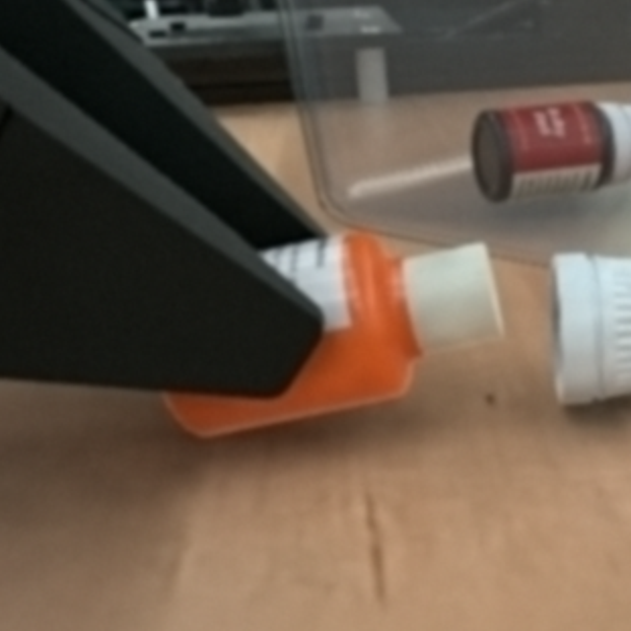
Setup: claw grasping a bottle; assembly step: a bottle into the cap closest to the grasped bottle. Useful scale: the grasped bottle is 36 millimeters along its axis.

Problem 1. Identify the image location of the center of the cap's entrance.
[556, 329]
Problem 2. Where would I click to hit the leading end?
[493, 290]
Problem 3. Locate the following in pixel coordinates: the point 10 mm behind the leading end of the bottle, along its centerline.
[405, 309]
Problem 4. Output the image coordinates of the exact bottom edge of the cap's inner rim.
[559, 392]
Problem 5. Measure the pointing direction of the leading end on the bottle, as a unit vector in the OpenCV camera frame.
[0.98, -0.20, -0.06]
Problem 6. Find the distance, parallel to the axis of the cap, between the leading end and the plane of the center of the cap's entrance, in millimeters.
7 mm
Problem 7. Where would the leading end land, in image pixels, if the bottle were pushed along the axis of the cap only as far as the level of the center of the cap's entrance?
[557, 287]
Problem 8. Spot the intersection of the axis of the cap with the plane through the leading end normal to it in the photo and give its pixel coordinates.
[494, 332]
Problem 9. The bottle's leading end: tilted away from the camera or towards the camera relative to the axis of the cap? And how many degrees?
4 deg towards
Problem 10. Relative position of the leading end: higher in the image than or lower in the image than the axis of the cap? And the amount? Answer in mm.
5 mm higher
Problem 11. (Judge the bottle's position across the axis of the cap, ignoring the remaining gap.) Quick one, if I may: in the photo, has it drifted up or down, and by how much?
Up, 5 mm
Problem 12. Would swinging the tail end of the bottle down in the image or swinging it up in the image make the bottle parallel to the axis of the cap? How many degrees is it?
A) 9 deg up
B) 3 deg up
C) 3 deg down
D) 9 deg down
A
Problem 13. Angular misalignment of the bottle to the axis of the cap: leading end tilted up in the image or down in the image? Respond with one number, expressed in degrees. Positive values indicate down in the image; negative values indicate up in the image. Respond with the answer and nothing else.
-9
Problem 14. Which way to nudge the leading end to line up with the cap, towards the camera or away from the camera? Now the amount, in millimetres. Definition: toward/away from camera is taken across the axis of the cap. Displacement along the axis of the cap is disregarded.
Hard to tell from this view: somewhere between 2 mm away and 16 mm away. A closer look or another angle would help.
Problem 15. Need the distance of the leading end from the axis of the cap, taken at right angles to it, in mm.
6
